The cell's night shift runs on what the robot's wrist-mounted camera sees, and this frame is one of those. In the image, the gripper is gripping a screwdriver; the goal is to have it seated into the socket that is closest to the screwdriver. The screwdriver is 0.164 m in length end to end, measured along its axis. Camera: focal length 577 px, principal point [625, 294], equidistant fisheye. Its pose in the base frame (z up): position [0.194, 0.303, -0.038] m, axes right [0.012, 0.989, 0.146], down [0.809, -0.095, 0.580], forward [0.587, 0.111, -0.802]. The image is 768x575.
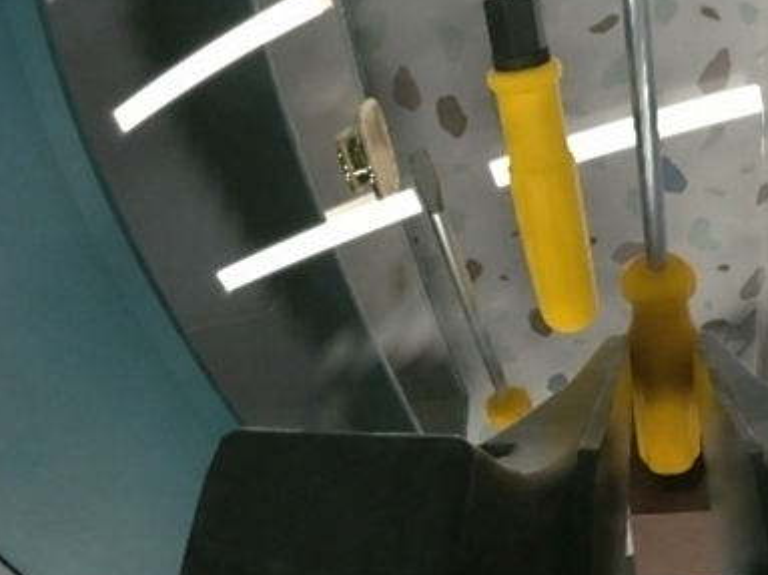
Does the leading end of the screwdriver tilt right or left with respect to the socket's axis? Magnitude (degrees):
1° right

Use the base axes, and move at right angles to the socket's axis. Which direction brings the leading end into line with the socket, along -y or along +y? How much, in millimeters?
1.4 mm +y

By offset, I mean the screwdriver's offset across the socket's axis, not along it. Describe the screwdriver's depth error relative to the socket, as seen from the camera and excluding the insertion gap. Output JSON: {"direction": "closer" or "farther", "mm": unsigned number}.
{"direction": "farther", "mm": 2.0}

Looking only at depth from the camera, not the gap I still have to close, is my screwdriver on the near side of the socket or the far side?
It's on the far side.

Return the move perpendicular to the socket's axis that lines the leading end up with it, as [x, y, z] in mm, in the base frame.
[-0.1, 1.4, 2.3]

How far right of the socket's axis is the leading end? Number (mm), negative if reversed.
-1.8

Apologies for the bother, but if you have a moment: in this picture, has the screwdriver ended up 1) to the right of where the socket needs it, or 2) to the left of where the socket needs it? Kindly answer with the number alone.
2

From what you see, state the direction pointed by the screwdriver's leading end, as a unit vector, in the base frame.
[1.00, 0.08, 0.00]

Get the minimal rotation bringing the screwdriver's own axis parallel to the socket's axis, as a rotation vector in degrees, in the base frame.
[0, 0, -1]
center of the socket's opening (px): [676, 468]
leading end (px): [669, 453]
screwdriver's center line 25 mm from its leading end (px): [666, 398]
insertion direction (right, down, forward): [0.07, 0.80, 0.59]
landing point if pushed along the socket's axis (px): [670, 463]
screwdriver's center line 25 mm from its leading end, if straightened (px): [668, 397]
